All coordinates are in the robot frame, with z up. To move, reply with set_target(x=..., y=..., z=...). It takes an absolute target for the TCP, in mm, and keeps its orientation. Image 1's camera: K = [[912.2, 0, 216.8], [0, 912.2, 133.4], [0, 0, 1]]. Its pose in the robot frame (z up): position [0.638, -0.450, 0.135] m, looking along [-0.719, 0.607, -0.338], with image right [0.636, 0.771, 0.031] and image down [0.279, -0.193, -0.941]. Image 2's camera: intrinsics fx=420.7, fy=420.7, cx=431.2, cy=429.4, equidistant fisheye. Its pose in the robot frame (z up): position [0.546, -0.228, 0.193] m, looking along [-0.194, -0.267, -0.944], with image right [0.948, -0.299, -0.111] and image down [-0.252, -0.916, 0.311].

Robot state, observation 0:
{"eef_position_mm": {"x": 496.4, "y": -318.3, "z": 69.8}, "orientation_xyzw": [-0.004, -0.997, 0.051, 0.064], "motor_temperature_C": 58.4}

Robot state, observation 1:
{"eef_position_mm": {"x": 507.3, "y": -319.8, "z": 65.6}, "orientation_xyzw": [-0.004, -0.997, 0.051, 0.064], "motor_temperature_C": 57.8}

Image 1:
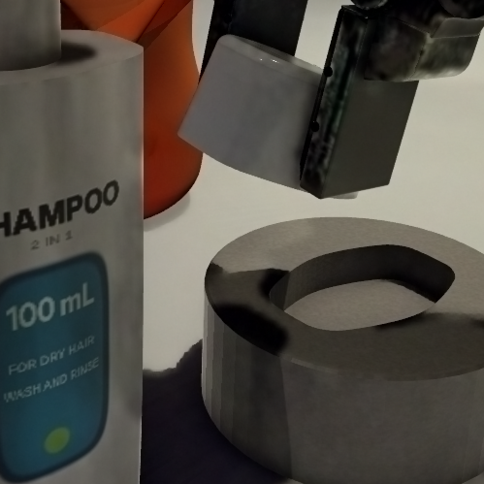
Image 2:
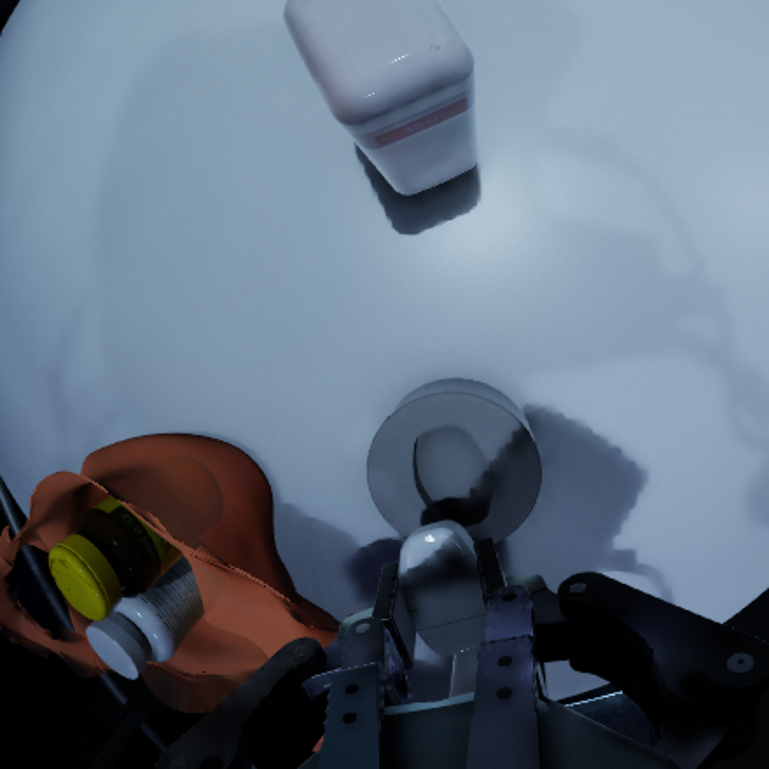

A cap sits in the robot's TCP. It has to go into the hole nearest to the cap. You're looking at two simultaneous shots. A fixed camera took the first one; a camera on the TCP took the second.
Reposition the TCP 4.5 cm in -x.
set_target(x=462.3, y=-319.8, z=65.6)
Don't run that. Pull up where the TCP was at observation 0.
{"x": 496.4, "y": -318.3, "z": 69.8}
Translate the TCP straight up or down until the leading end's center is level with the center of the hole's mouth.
set_target(x=507.3, y=-319.8, z=31.6)
